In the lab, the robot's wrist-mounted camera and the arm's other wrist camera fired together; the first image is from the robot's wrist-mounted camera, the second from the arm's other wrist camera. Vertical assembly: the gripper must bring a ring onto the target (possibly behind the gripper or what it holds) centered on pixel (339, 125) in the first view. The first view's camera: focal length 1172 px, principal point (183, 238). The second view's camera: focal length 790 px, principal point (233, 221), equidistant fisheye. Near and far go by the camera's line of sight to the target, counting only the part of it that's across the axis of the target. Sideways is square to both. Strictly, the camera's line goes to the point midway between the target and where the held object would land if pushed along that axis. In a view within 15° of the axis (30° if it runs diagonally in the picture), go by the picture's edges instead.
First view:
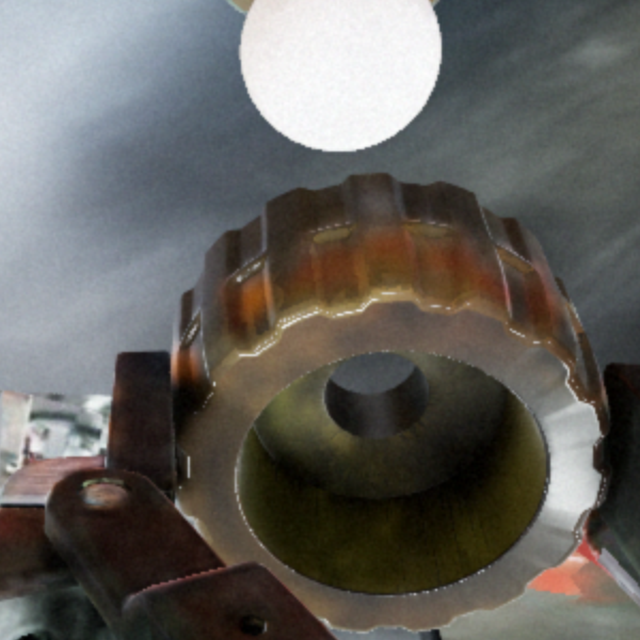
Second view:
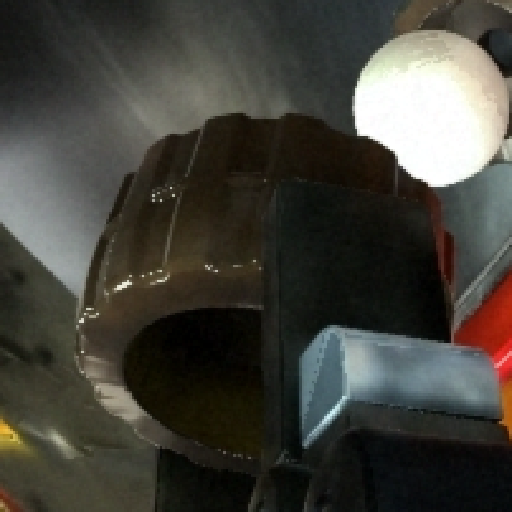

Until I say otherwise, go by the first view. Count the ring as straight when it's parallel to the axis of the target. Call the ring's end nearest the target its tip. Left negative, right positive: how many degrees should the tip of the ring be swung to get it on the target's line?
5°
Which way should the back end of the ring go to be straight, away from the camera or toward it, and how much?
Away from the camera, 27 degrees.
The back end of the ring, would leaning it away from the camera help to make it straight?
Yes
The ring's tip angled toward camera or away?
away
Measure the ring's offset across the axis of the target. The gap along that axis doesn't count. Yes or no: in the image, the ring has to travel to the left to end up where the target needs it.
Yes
